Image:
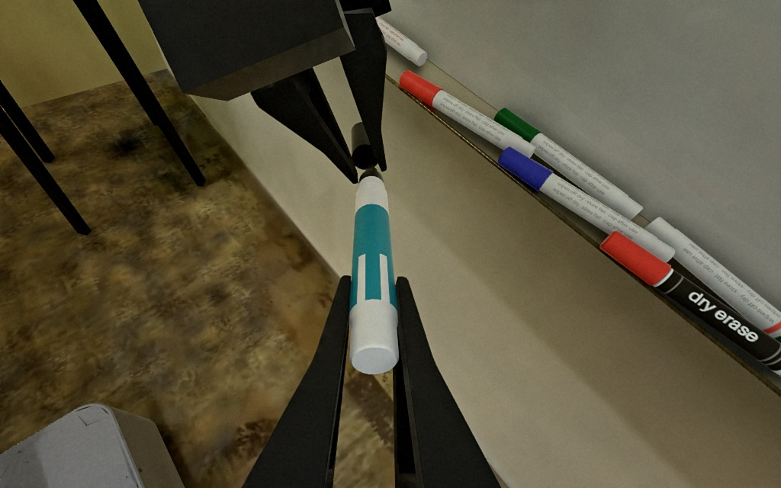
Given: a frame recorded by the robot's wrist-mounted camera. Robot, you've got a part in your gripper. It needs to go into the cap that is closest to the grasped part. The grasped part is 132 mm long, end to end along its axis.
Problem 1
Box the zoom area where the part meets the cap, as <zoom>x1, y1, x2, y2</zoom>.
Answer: <zoom>330, 120, 430, 220</zoom>
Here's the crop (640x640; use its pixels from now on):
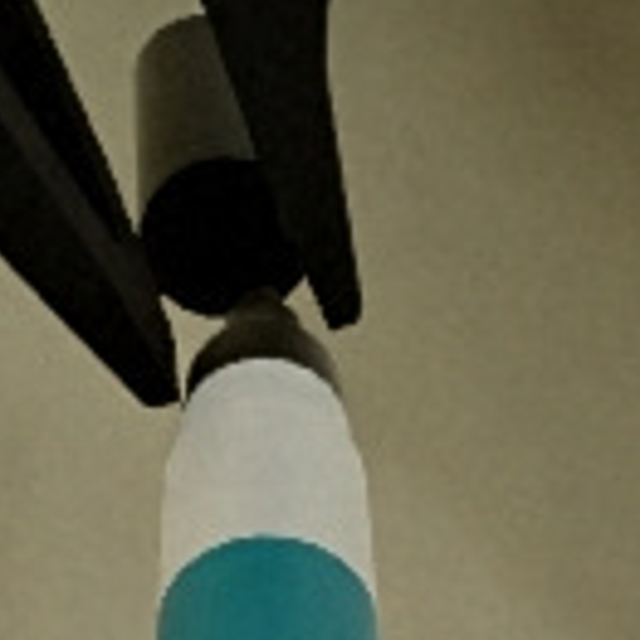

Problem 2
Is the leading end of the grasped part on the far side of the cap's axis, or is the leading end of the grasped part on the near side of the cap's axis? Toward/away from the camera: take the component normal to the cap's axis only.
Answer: Near side

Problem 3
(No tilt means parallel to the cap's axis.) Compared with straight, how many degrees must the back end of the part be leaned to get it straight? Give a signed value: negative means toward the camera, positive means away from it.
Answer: +4°

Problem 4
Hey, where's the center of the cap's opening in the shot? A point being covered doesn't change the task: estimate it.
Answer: [228, 240]

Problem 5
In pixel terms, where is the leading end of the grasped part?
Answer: [262, 295]

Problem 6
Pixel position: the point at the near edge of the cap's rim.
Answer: [217, 174]

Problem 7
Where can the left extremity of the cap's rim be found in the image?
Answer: [156, 251]

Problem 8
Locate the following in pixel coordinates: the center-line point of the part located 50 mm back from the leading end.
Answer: [266, 582]

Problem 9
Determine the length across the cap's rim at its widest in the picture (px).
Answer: 144 px

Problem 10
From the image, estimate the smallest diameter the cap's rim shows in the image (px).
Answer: 130 px

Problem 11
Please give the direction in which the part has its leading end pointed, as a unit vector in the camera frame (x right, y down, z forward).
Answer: [-0.05, -0.60, 0.80]

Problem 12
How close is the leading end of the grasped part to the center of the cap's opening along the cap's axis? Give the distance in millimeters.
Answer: 22.0 mm

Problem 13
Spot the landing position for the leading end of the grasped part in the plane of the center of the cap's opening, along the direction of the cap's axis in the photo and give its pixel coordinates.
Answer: [244, 188]

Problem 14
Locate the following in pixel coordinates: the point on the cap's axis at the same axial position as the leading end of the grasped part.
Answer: [244, 349]
